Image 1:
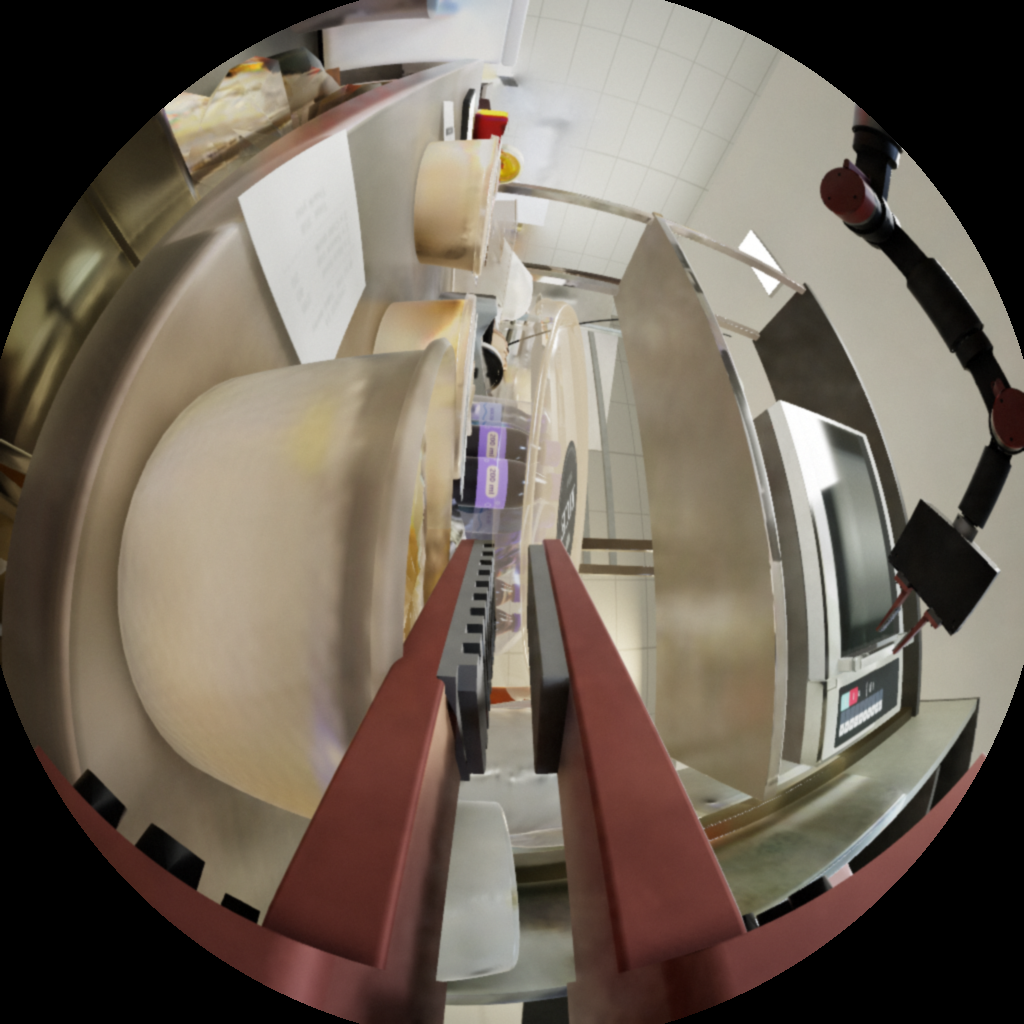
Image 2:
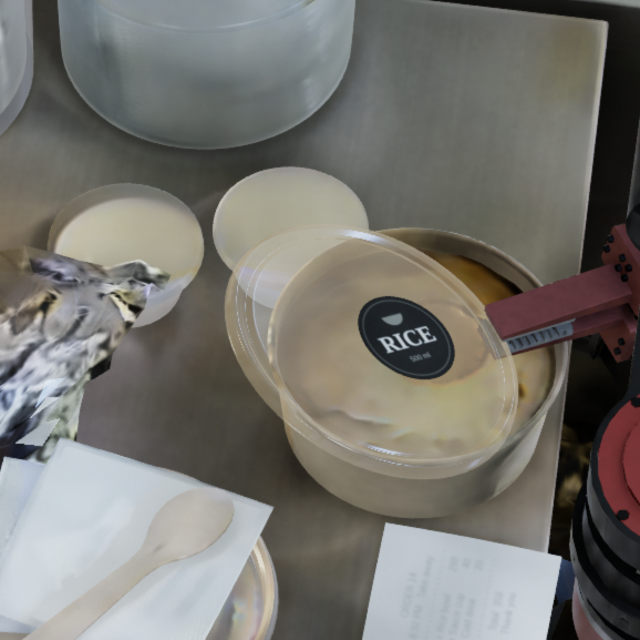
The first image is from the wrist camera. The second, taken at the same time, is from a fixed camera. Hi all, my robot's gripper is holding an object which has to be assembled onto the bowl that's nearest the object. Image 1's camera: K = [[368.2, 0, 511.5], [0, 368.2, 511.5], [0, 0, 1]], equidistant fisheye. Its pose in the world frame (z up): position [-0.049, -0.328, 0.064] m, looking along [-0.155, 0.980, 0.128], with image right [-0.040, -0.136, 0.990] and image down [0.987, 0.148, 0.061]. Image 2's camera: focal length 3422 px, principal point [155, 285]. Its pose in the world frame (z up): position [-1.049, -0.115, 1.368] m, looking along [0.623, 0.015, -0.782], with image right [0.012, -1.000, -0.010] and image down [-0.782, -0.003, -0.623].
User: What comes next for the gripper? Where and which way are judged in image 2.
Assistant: Swing the object's tail end 22° to the left and 7° toward the viewer, pivoting on its leading end. Move the object 21 mm to the right and 39 mm away from the viewer. Then guide it straight on.
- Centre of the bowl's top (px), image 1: [439, 598]
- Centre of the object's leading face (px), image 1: [555, 501]
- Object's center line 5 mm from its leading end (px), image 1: [568, 502]
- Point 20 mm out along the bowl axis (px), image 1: [505, 601]
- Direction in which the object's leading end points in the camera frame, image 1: [-0.96, -0.08, 0.27]
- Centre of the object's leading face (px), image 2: [372, 350]
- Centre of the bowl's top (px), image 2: [417, 342]
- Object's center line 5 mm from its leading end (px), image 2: [376, 343]
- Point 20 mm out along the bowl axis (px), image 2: [419, 316]
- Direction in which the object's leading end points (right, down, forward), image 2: [-0.37, 0.64, 0.68]
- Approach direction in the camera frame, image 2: [0.01, 0.62, 0.78]
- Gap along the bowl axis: 41 mm
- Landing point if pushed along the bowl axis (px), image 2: [368, 402]
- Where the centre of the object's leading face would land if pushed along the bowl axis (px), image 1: [448, 494]
